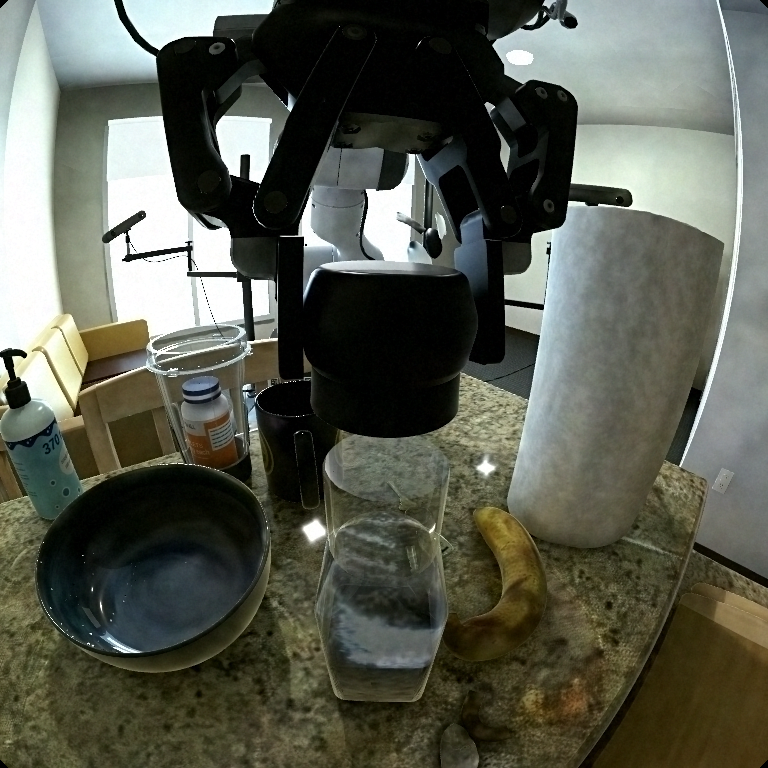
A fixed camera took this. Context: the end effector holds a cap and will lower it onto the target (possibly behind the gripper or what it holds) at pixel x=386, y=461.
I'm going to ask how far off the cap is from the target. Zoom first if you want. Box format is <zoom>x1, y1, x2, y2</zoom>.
<zoom>210, 140, 630, 560</zoom>
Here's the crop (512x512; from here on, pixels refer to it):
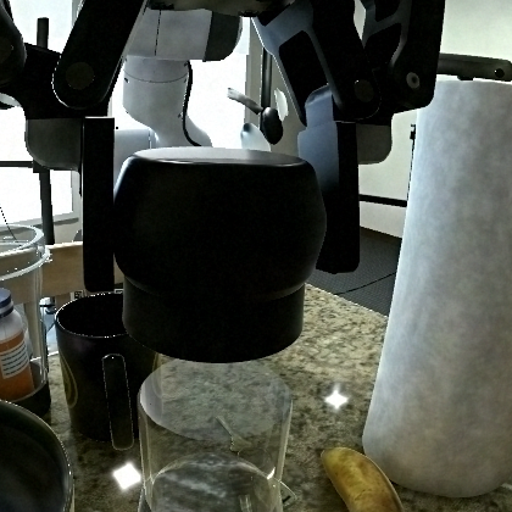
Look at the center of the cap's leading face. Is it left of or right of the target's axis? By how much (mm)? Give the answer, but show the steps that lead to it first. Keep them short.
Leading end at (212,316), target at (214,391)
Gap along the axis ≈ 22.3 mm
Pushed straight on, it lands at (211,385)
Its miss has a component of 4.1 px left
Scale that way ≈ 3.51 px/mm
Offset = 4.1 / 3.51 = 1.2 mm
Final answer: Left, 1.2 mm
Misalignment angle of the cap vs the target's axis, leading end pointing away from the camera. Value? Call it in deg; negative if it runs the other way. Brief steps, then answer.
Leading end at (212,316)
30 mm back along its center line: (217,204)
If it were straight, that would be at (216,203)
The difference has a component of 0.2 px closer to the camera
At about 0.81 px/mm, that's 0.2 / 0.81 = 0.2 mm
Its back end leans asin(0.2 / 30) = 0° that way
Final answer: 0
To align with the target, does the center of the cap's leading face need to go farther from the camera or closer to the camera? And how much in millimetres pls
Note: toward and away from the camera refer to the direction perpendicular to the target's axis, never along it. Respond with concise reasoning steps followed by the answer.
Leading end at (212,316), target at (214,391)
Gap along the axis ≈ 22.3 mm
Pushed straight on, it lands at (211,385)
Its miss has a component of 5.6 px farther from the camera
Scale that way ≈ 1.98 px/mm
Offset = 5.6 / 1.98 = 2.8 mm
Final answer: Closer, 2.8 mm
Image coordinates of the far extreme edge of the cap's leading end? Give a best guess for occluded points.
(214,282)
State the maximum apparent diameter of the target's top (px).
150 px
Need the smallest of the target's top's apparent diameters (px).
87 px
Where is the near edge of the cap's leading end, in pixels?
(211,364)
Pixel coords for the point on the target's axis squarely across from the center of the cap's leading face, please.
(217,320)
